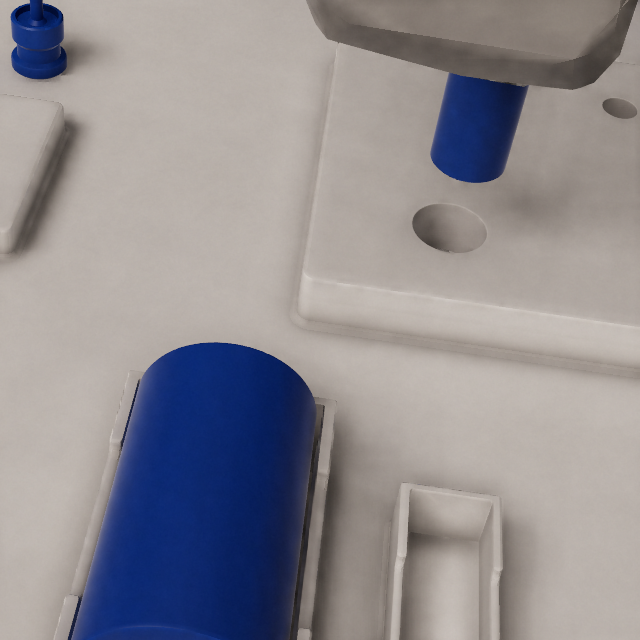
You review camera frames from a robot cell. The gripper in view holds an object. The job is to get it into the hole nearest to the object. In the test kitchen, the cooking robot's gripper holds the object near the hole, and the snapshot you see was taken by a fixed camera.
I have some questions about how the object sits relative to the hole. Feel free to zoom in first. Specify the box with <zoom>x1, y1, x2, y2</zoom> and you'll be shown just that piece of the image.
<zoom>320, 10, 640, 330</zoom>
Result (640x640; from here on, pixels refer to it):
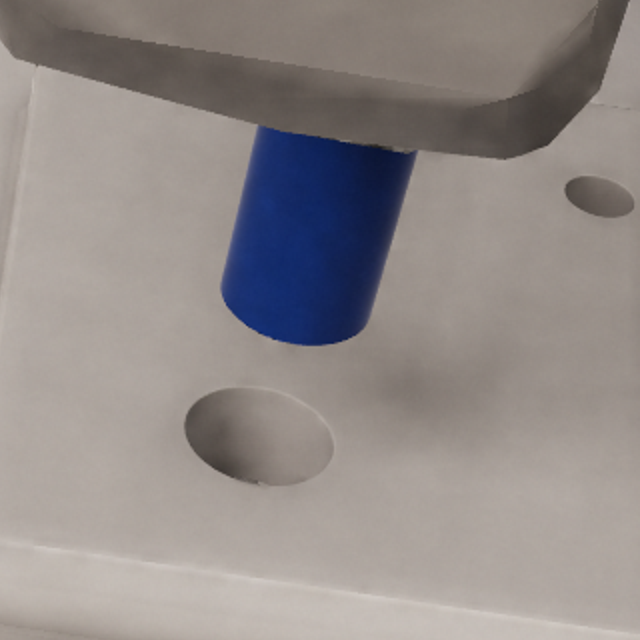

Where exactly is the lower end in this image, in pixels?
(295, 300)

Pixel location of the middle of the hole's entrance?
(259, 434)

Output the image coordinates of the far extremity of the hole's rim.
(270, 389)

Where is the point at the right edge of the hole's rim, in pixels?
(333, 451)

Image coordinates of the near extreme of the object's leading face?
(283, 345)

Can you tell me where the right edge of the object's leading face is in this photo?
(369, 318)

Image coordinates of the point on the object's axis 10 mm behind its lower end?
(315, 223)

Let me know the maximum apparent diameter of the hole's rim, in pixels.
151

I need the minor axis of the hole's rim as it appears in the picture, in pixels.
94

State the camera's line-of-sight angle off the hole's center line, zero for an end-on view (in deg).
51

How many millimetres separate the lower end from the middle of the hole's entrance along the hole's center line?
21.0 mm

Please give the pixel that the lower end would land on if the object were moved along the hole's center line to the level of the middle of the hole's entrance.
(257, 450)

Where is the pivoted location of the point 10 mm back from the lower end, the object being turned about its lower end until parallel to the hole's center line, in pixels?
(314, 223)

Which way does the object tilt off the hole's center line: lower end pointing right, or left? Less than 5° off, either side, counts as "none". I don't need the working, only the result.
none

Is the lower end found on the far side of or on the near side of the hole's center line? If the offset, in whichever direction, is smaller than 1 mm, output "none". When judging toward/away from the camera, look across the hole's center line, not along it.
near side

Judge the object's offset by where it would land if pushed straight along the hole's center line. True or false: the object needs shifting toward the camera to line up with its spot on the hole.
False
